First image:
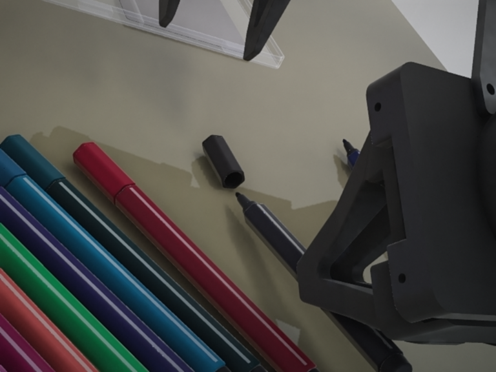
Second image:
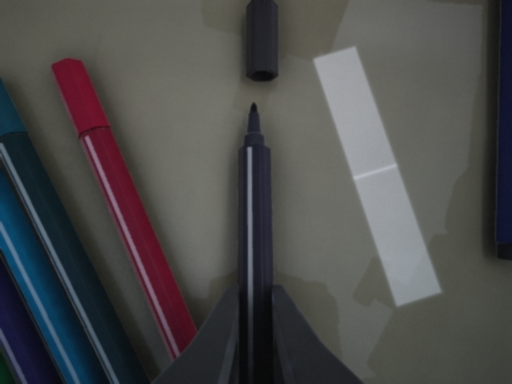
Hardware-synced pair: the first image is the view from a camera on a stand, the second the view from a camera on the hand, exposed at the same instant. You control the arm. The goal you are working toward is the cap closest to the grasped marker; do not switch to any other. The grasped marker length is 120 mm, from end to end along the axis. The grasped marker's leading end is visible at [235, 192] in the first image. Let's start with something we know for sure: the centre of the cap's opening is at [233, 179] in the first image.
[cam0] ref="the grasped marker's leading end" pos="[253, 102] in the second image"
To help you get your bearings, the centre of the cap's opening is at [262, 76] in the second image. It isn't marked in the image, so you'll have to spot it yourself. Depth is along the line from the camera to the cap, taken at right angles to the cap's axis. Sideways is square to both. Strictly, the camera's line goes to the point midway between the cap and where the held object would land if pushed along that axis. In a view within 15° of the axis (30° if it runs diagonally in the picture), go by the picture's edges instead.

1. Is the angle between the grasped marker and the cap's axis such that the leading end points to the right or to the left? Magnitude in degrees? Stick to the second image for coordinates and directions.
1 degree left
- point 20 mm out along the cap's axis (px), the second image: [262, 131]
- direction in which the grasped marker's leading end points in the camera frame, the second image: [-0.01, -0.96, 0.28]
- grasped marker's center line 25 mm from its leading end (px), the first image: [263, 222]
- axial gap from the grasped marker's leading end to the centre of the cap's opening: 9.6 mm

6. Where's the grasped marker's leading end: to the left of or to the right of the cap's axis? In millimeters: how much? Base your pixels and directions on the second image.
2.9 mm left

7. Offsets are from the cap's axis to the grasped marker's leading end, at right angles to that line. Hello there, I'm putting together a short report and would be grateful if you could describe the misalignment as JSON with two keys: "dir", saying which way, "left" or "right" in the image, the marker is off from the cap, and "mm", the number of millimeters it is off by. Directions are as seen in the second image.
{"dir": "left", "mm": 2.9}
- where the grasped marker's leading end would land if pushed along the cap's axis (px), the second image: [253, 75]
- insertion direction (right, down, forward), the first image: [-0.37, -0.63, 0.69]

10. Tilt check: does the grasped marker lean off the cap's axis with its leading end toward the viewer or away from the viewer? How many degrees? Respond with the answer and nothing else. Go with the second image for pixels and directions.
10 degrees away

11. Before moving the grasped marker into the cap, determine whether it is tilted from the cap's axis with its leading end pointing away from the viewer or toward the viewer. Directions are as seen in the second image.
away
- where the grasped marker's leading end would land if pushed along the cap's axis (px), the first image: [228, 178]
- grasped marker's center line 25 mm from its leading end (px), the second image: [254, 170]

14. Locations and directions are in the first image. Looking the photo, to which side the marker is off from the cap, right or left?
Left

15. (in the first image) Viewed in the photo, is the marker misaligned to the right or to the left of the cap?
Left
